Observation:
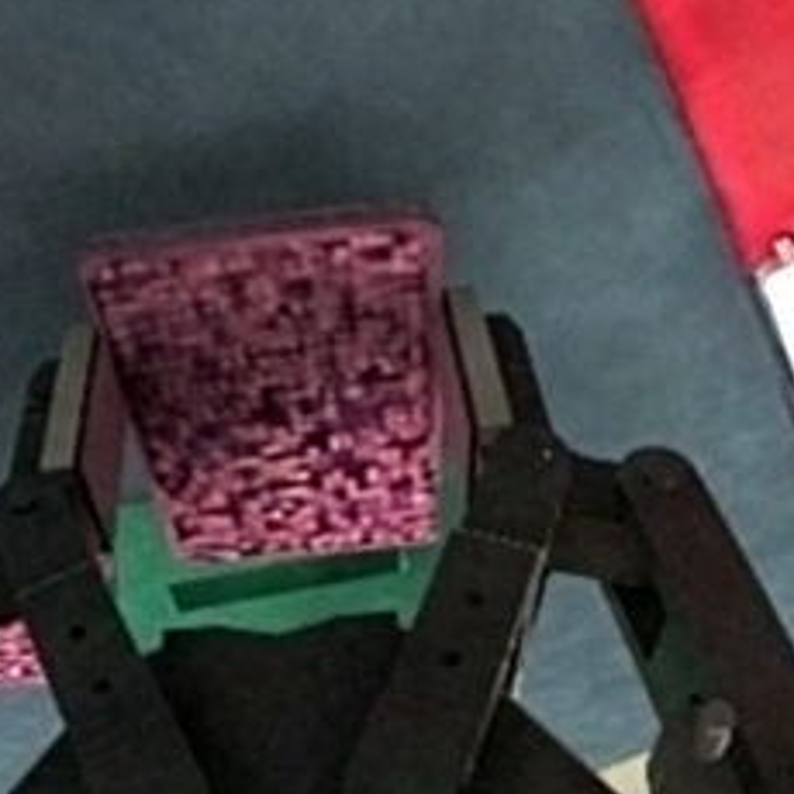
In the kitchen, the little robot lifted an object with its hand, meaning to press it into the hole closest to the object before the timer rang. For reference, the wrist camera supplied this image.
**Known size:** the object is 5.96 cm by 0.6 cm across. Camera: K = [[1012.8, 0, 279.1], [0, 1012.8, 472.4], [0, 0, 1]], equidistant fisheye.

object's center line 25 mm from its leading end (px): [295, 475]
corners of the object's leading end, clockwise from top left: [180, 544], [432, 521], [435, 542], [179, 565]

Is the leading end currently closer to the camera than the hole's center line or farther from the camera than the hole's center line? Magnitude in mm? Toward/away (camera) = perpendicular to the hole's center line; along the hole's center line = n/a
10 mm closer

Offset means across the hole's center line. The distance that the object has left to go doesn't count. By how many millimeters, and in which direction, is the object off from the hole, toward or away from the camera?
10 mm toward the camera
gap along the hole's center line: 32 mm
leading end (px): [306, 543]
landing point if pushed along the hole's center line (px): [317, 607]
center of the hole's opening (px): [285, 577]
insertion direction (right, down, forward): [0.11, 0.57, 0.82]

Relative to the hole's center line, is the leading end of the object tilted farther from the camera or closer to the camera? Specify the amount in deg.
4° closer

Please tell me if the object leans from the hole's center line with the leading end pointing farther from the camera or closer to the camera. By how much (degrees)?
4° closer
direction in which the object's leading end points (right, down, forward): [0.11, 0.62, 0.78]

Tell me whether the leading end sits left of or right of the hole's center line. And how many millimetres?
7 mm right

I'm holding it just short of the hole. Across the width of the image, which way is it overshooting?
To the right.

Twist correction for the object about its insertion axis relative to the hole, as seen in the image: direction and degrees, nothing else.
counterclockwise 6°
